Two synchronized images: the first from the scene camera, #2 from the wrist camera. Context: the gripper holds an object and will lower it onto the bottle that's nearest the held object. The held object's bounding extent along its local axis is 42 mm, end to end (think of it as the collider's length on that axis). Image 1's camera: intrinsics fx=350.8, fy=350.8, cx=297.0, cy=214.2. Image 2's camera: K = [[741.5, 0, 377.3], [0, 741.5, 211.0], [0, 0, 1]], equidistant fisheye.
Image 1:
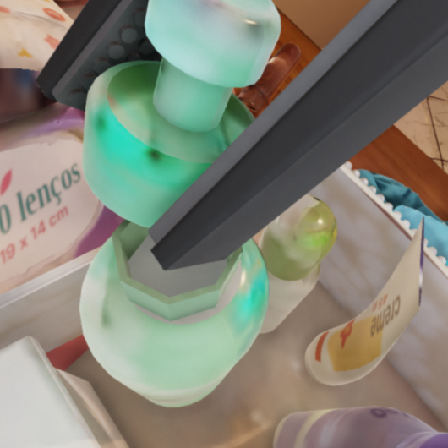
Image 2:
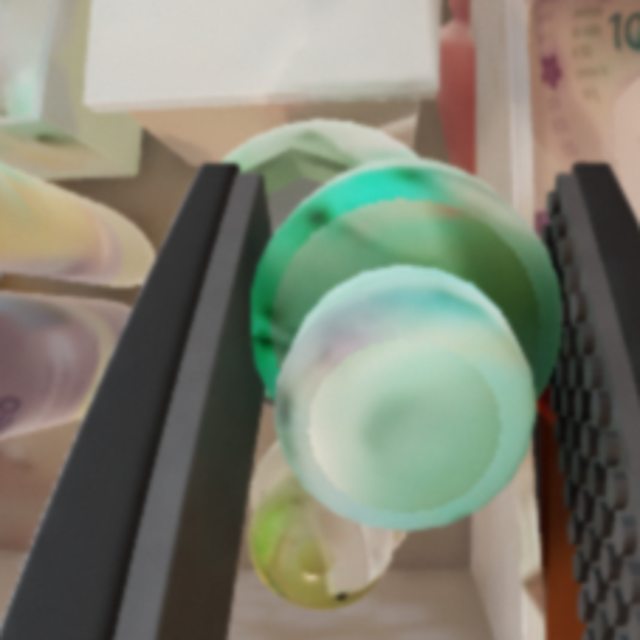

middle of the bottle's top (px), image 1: [179, 242]
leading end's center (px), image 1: [167, 171]
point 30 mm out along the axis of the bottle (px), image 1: [175, 158]
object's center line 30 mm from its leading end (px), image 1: [204, 56]
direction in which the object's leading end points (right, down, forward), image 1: [-0.46, 0.58, 0.67]
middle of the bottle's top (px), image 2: [298, 249]
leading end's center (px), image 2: [405, 291]
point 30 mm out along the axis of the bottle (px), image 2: [260, 221]
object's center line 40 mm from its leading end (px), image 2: [404, 419]
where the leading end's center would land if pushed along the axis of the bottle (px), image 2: [404, 293]
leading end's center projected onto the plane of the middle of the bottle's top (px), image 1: [168, 185]

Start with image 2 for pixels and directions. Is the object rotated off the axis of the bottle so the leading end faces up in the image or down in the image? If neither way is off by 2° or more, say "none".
up

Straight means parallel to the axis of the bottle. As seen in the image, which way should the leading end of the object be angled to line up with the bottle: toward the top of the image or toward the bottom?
bottom

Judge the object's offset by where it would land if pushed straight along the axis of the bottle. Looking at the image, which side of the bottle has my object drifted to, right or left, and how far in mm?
Right, 14 mm

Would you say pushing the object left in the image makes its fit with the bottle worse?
No

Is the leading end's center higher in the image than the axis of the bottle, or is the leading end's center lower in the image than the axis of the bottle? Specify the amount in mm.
lower, 6 mm

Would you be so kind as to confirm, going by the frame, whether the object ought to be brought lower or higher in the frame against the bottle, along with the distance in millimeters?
Higher, 6 mm

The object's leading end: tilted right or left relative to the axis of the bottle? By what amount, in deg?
right, 1.5°

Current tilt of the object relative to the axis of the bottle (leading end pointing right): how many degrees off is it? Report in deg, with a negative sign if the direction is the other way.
+1.5

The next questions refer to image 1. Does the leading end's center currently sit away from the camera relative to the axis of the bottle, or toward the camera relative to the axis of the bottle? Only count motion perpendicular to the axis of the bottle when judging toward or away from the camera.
away

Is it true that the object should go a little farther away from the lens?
No

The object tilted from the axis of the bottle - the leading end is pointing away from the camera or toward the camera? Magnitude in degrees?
toward, 6.1°

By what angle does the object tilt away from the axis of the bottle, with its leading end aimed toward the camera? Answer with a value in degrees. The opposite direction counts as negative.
+6.1
